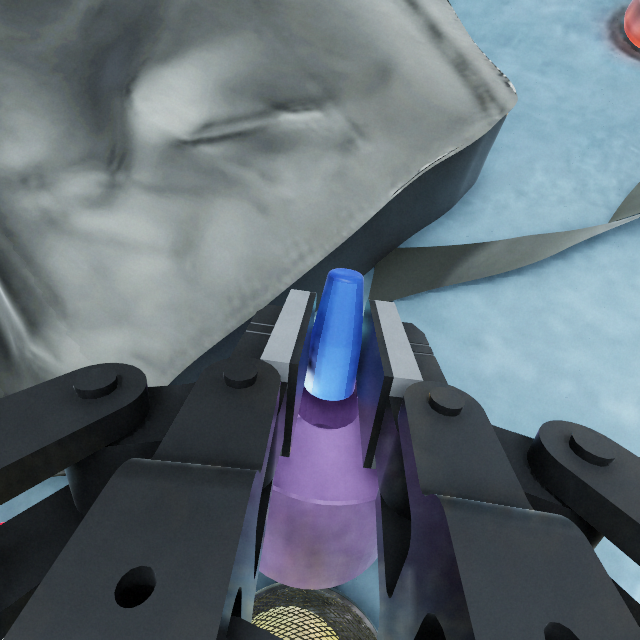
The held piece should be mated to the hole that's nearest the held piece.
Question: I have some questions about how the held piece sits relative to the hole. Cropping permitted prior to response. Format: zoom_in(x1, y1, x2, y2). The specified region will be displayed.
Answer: zoom_in(210, 220, 480, 490)
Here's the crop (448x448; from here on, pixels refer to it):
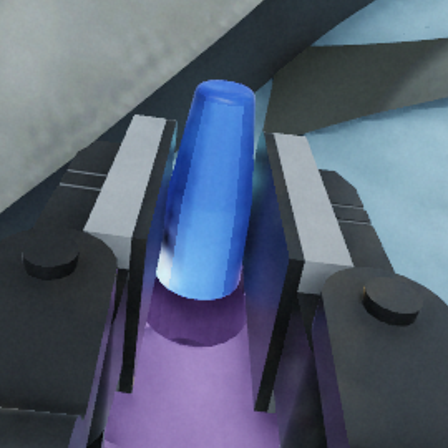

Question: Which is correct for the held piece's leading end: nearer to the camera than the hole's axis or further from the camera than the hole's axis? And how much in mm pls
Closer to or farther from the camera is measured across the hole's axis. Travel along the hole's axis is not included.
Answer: Further, 2.6 mm

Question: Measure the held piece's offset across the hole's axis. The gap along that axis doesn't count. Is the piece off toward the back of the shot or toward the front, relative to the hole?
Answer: Toward the back

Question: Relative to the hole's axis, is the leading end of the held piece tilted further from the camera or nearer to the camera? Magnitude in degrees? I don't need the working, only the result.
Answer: Nearer, 8°

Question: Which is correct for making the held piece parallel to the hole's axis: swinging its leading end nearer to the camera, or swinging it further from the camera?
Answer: Further

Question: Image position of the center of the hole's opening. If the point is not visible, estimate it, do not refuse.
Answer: x=193, y=302

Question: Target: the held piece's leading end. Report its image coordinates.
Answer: x=197, y=274

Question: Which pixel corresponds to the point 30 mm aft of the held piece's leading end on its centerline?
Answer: x=223, y=110

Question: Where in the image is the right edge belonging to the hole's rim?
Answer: x=248, y=313

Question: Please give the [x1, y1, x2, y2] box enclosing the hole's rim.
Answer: [139, 264, 248, 347]

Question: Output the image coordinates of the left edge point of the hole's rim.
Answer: x=140, y=292

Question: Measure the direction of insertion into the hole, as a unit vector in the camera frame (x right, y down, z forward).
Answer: [-0.12, 0.83, 0.54]

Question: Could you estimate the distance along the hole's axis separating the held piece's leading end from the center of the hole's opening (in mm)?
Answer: 4.0 mm

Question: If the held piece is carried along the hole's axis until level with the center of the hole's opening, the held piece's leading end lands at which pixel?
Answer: x=194, y=291

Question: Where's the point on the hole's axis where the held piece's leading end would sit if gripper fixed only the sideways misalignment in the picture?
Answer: x=197, y=285
